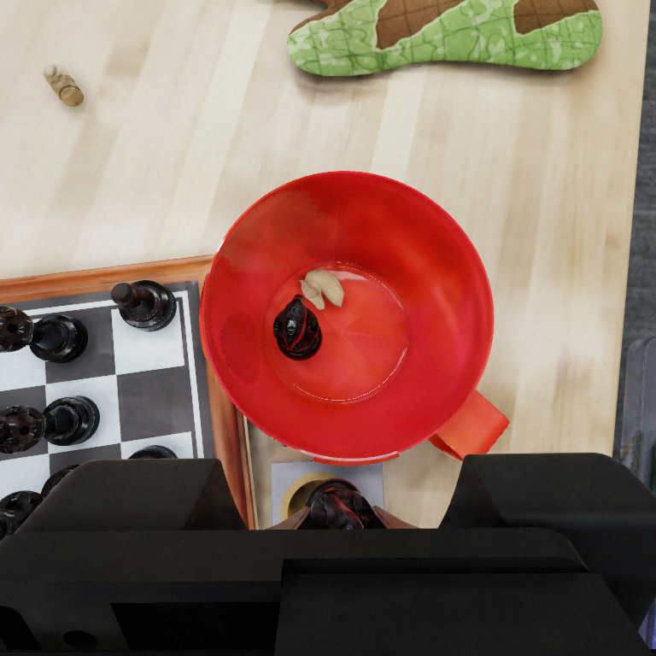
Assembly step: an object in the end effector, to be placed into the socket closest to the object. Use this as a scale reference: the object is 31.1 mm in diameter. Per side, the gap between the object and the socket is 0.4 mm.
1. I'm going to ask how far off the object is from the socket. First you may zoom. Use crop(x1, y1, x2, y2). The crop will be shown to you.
crop(220, 456, 420, 656)
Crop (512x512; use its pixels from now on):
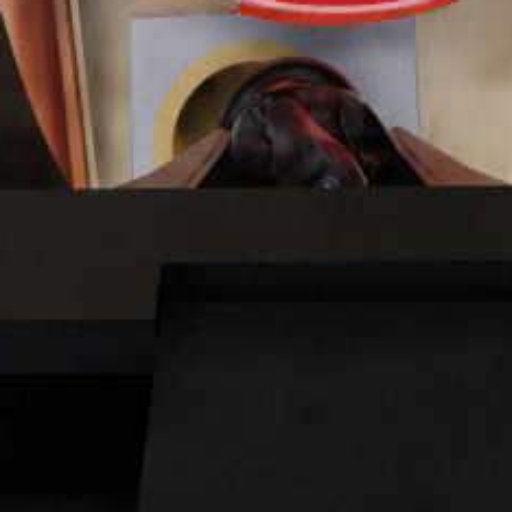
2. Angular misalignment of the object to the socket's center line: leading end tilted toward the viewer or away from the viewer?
Away
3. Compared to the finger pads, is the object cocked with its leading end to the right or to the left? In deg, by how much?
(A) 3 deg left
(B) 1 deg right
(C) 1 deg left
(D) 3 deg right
A
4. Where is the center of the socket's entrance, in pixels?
[252, 146]
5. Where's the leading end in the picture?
[294, 142]
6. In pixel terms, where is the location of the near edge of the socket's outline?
[238, 62]
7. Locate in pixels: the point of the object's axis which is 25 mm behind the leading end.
[300, 156]
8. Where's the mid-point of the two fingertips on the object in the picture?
[304, 152]
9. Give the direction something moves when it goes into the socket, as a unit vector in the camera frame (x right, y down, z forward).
[-0.06, 0.16, 0.99]
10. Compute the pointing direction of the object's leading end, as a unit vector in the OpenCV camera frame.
[-0.02, 0.37, 0.93]
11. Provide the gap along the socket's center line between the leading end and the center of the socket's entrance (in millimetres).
4
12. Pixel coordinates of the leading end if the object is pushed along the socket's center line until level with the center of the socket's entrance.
[292, 136]
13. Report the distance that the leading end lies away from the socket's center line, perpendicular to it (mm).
8
